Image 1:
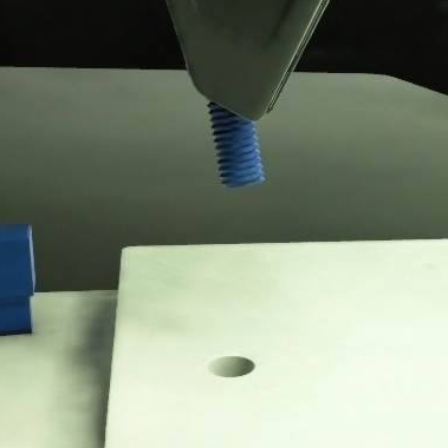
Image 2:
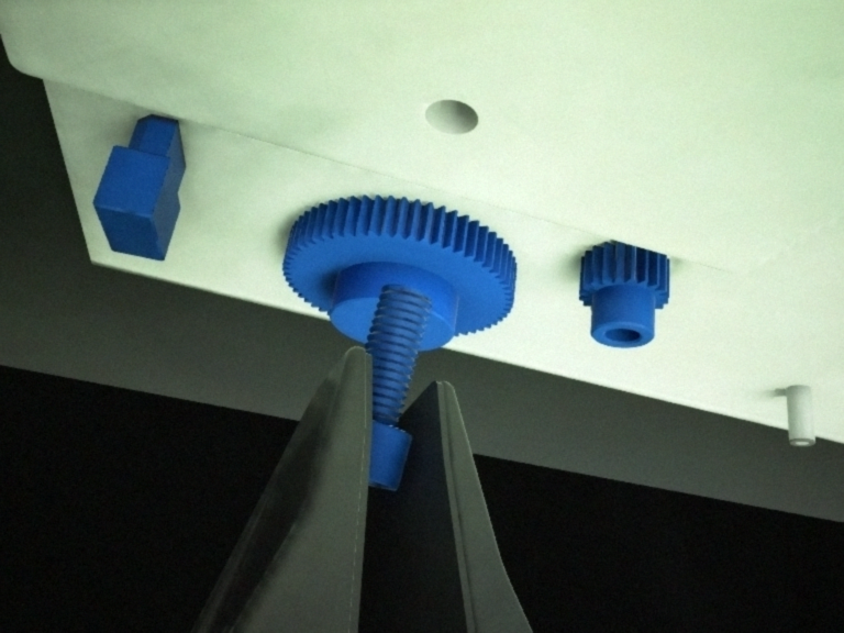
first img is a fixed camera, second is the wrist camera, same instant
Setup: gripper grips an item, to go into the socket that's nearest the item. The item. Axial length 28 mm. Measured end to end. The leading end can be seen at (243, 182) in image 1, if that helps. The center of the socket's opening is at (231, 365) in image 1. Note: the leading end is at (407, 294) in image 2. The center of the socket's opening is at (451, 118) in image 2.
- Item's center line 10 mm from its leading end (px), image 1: (233, 128)
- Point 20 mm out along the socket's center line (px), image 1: (231, 269)
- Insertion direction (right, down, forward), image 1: [-0.05, 0.94, 0.33]
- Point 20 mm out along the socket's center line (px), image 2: (436, 217)
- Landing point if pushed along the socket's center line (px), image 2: (438, 104)
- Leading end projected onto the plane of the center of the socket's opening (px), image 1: (241, 358)
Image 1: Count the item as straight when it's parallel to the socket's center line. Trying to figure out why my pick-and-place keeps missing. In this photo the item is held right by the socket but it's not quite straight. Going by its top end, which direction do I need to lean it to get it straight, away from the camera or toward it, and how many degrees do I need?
Toward the camera, 4°
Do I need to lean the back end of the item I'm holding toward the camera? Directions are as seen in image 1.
Yes.
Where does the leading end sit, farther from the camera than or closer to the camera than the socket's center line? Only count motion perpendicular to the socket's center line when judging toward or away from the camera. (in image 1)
Farther
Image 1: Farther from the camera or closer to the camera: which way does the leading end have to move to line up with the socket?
Closer
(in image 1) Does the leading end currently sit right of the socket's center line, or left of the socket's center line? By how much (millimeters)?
Right, 2.0 mm
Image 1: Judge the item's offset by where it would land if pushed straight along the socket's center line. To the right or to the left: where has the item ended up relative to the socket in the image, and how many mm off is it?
To the right, 2.0 mm
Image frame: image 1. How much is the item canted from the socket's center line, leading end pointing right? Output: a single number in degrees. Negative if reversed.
10
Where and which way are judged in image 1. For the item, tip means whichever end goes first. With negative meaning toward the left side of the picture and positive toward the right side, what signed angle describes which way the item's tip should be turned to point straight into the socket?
-10°
